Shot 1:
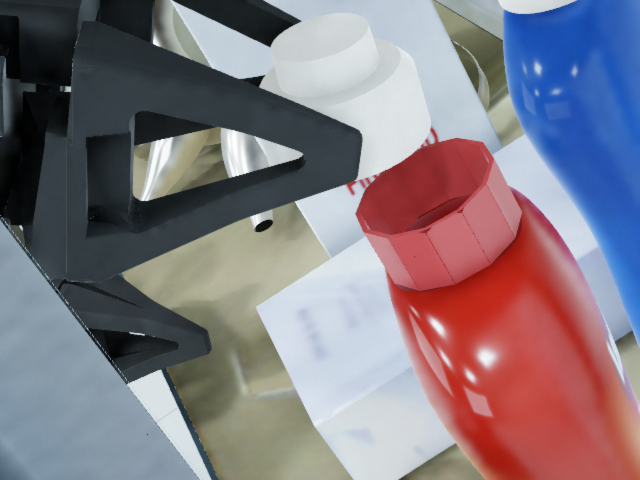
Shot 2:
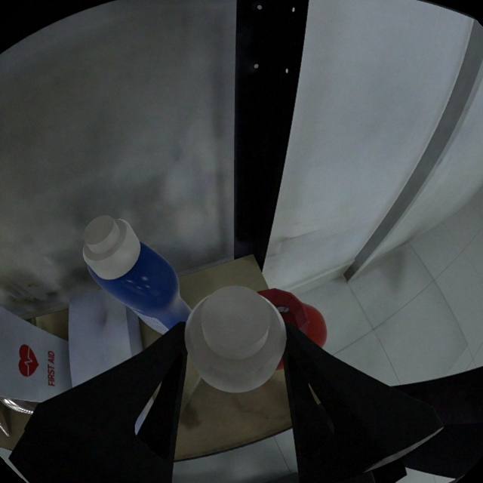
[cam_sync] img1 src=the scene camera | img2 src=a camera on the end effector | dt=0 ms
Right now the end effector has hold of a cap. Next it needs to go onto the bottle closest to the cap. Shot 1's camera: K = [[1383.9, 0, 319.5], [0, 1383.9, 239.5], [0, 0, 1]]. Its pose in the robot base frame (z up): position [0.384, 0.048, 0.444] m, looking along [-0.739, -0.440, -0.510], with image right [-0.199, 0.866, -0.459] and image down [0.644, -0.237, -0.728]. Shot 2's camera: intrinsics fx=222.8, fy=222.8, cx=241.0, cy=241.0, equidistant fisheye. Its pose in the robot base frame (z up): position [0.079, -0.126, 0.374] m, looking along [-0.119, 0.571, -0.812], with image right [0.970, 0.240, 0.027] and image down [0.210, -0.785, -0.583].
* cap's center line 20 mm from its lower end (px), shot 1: (331, 79)
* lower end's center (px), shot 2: (235, 346)
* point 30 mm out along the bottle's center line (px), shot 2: (285, 302)
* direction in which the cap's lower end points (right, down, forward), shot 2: [-0.02, 0.75, 0.67]
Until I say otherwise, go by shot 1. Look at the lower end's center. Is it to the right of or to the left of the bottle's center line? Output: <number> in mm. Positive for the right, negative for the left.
-11.4
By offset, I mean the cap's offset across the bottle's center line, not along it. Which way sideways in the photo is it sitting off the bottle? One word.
left
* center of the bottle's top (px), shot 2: (274, 320)
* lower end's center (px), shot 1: (349, 140)
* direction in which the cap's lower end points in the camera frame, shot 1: [0.25, 0.80, 0.55]
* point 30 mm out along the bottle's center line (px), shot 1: (374, 99)
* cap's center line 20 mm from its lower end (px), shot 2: (235, 330)
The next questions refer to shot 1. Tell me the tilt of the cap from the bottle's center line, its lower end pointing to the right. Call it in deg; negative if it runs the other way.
-12
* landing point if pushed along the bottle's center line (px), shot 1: (365, 167)
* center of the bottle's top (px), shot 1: (423, 186)
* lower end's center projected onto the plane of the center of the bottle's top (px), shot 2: (235, 349)
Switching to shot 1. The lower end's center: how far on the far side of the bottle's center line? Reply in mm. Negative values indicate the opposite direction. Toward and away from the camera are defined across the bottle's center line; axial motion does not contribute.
25.3
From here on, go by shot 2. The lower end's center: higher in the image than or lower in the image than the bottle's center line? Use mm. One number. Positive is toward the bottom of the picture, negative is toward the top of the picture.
16.6
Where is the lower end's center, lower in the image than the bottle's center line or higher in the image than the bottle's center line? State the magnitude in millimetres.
16.6 mm lower
